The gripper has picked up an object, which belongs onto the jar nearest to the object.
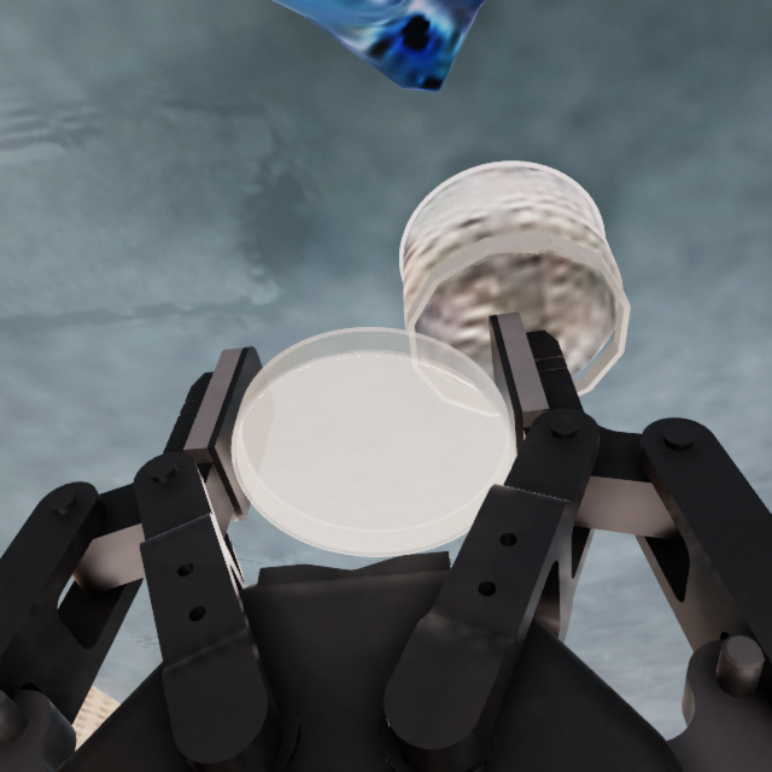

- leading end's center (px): [373, 441]
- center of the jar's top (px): [517, 338]
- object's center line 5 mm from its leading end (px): [373, 457]
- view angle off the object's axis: 42°
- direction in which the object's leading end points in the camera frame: [0.02, -0.61, 0.79]
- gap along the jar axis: 27 mm
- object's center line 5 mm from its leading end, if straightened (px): [373, 458]
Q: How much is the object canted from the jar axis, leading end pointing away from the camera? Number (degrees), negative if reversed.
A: +5
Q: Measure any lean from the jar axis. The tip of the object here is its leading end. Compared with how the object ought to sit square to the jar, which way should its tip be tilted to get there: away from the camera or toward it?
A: Toward it
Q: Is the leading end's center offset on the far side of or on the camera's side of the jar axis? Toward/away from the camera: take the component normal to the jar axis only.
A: far side
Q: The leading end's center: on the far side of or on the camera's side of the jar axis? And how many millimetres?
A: far side, 3 mm
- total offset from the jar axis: 34 mm
